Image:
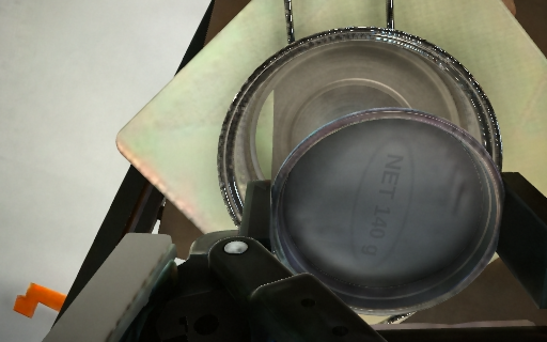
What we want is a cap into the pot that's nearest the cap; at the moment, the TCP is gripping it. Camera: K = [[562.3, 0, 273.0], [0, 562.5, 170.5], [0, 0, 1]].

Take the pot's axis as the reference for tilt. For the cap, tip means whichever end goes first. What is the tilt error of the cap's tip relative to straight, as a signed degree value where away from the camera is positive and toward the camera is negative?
-4°

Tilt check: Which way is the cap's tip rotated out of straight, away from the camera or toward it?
The tip is rotated 4° toward the camera.

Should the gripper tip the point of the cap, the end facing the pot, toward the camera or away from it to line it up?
Away from it

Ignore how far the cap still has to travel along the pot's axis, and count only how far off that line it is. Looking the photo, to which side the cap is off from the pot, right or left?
Right

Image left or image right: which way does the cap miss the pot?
Image right

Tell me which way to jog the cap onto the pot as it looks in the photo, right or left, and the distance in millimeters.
Left, 6 millimeters
